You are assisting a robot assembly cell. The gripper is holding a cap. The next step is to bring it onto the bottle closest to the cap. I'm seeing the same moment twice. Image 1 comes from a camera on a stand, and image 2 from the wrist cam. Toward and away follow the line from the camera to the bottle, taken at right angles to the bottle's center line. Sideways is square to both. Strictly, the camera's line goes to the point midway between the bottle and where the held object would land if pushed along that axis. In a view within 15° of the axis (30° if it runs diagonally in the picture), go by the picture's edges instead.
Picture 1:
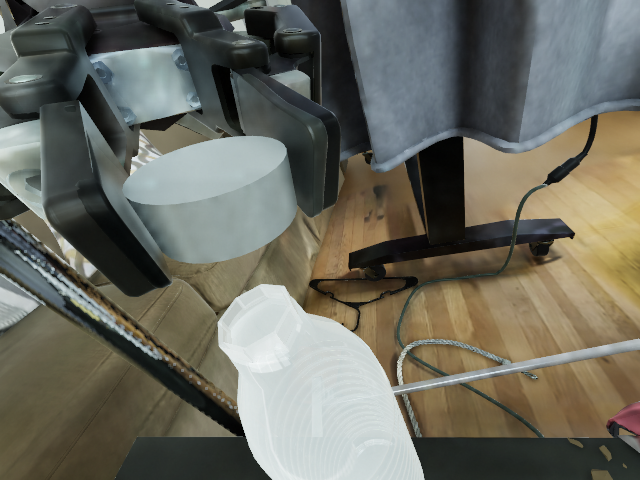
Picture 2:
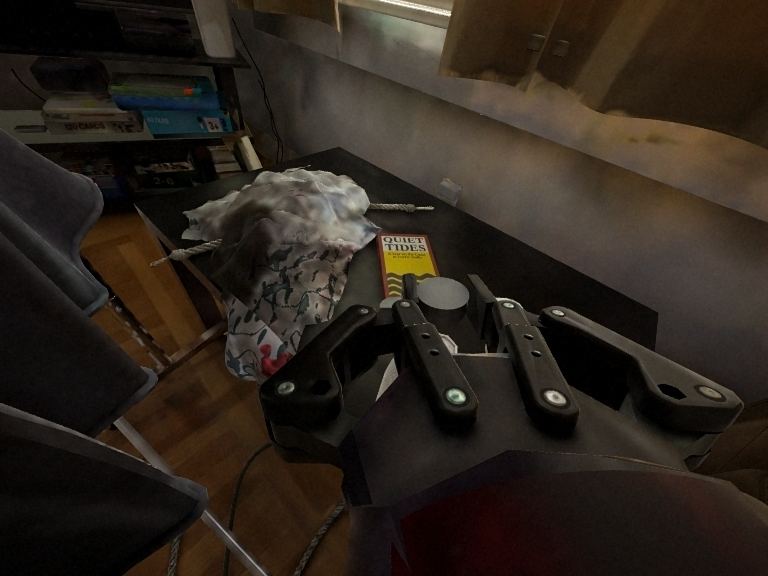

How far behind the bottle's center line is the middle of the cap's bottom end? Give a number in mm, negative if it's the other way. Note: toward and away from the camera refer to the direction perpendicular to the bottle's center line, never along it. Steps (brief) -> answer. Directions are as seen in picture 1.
Picture 1: lower end at [230, 215], bottle at [253, 314]
Picture 2: lower end at [440, 307], bottle at [440, 347]
Let g be the gap along the axis, d the offset away from picture 1's camera, and s the offset to the right in picture 1
s ≈ 8.9 mm
In picture 1 it looks 19.9 mm out along the axis: 0.77 g + 0.64 d - 0.04 s = 19.9
In picture 2 it looks 20.3 mm out along the axis: 0.59 g - 0.69 d - 0.43 s = 20.3
Solving: g = 32.4 mm, d = -7.3 mm
Final answer: -7.3

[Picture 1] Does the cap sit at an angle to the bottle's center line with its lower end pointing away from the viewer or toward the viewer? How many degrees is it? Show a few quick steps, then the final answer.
If it were straight, the cap would be seen about 70° from end-on
It's seen about 61° from end-on
Its upper end leans 70 - 61 = 9° toward the viewer, so its lower end points away from the viewer
Final answer: 9° away

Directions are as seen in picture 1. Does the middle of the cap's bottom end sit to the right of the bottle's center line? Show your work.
Lower end at [230, 215], bottle at [253, 314]
Gap along the axis ≈ 32.6 mm
Pushed straight on, it lands at [288, 308]
Its miss has a component of 31.8 px to the right
Scale that way ≈ 3.58 px/mm
Offset = 31.8 / 3.58 = 8.9 mm
Final answer: yes

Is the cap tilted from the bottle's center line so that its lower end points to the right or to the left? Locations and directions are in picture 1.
left
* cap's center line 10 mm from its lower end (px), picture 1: [213, 172]
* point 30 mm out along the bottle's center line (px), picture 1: [194, 235]
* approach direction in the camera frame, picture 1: [0.33, 0.77, 0.55]
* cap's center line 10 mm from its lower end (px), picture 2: [442, 294]
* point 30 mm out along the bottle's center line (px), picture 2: [455, 321]
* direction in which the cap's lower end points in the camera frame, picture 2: [0.01, 0.79, 0.61]
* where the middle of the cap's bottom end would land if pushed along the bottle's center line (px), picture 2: [426, 337]

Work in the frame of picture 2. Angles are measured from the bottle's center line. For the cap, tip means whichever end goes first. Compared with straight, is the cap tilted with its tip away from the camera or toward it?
It's tilted with its tip toward the camera.

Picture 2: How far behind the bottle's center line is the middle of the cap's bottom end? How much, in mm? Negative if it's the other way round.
2.1

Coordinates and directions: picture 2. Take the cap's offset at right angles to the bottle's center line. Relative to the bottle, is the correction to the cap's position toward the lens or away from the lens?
Toward the lens
